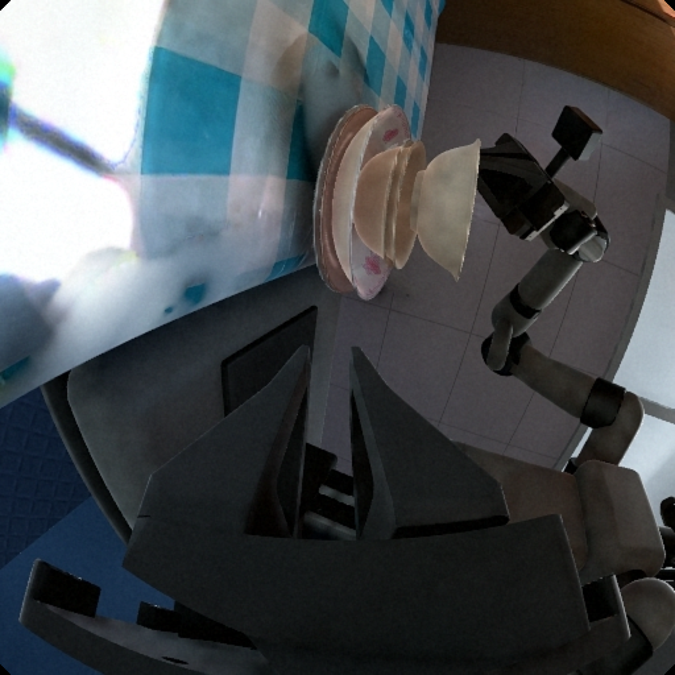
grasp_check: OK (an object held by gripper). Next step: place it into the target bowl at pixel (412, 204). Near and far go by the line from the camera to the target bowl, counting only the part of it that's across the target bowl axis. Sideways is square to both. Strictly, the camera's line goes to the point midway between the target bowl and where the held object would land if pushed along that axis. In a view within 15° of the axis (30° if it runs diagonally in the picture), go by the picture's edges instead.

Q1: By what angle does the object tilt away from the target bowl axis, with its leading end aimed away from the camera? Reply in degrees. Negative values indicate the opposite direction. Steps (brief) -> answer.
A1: If it were straight, the object would be seen about 80° from end-on
It's seen about 82° from end-on
Its back end leans 82 - 80 = 2° farther from the camera, so its leading end points closer to the camera
Answer: -2
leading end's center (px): (415, 200)
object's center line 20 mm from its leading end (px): (440, 204)
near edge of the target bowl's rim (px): (398, 202)
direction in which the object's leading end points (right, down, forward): [-0.93, -0.23, 0.29]
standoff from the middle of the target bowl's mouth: 6.2 mm
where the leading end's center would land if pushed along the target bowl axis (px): (408, 199)
